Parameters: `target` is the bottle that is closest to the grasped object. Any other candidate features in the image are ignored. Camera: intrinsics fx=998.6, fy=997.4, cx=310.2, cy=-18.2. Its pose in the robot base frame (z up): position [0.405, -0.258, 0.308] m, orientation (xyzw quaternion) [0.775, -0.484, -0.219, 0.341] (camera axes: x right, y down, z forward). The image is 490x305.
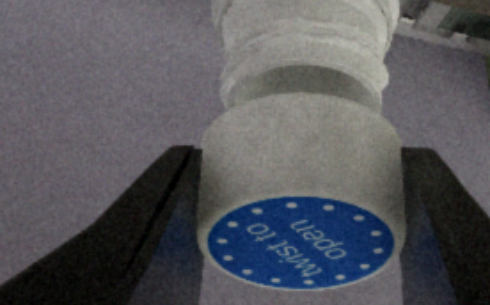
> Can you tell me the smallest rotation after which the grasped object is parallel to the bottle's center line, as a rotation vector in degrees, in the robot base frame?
[0, -1, 0]
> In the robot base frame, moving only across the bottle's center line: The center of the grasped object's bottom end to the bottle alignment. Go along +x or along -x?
-x
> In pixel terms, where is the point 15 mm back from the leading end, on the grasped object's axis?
(300,242)
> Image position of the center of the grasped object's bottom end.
(301,152)
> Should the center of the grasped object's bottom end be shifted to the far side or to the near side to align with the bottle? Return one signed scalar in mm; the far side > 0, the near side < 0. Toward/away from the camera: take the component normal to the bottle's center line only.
2
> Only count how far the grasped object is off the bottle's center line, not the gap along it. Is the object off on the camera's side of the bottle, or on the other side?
the camera's side
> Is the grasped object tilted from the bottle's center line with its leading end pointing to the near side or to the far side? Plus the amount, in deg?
Far side, 1°
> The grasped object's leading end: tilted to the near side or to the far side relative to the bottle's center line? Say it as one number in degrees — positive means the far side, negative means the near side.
1
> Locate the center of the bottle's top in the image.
(304,108)
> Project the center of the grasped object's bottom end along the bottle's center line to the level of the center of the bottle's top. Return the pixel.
(302,100)
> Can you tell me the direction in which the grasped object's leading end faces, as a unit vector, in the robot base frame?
[-0.02, 0.00, -1.00]
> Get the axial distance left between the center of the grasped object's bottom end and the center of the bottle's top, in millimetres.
10 mm
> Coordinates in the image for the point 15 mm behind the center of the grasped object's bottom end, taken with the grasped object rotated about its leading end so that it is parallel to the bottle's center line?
(300,243)
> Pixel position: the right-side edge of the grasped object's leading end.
(402,153)
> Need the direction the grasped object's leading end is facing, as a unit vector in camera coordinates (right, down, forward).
[0.00, -0.73, 0.69]
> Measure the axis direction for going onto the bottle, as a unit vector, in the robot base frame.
[0.00, 0.00, -1.00]
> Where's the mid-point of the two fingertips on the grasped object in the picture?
(301,139)
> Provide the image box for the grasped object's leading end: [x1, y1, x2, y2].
[201, 92, 402, 205]
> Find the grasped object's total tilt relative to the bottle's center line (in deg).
1°
